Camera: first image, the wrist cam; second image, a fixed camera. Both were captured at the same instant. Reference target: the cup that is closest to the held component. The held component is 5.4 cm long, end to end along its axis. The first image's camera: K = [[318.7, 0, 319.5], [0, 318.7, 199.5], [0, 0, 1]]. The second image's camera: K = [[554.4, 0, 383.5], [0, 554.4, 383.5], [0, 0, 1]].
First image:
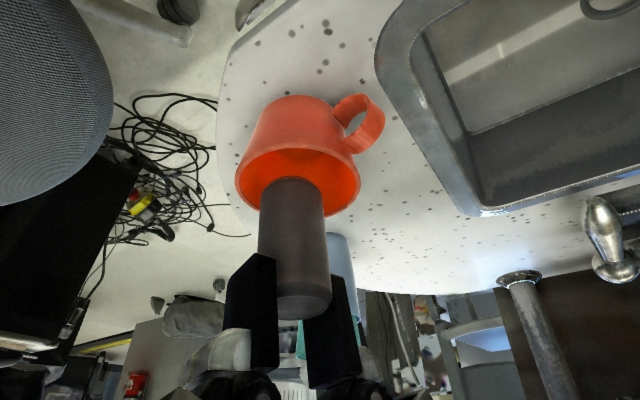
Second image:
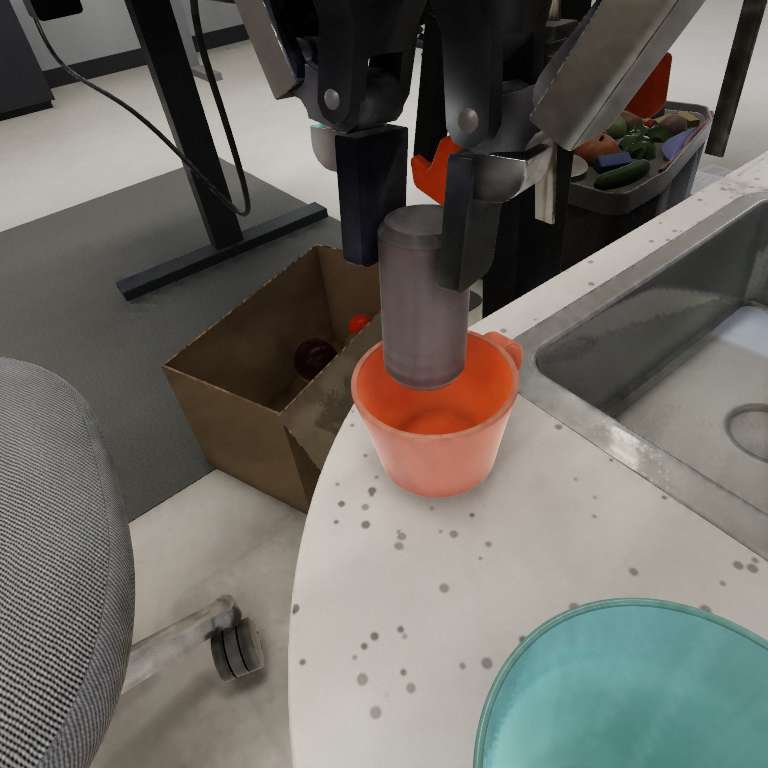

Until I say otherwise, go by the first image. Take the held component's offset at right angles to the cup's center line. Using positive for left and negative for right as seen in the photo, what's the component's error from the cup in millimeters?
+3.1 mm

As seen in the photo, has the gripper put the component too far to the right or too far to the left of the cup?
It has put it too far to the left.

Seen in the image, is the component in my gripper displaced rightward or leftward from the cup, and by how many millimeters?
Leftward, 3.1 mm

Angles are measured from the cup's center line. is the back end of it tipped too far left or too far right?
right

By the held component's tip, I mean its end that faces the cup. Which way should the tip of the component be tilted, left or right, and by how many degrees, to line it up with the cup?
Right, 3.2 degrees

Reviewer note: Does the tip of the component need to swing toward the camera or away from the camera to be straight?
The tip needs to swing 4.9° toward the camera.
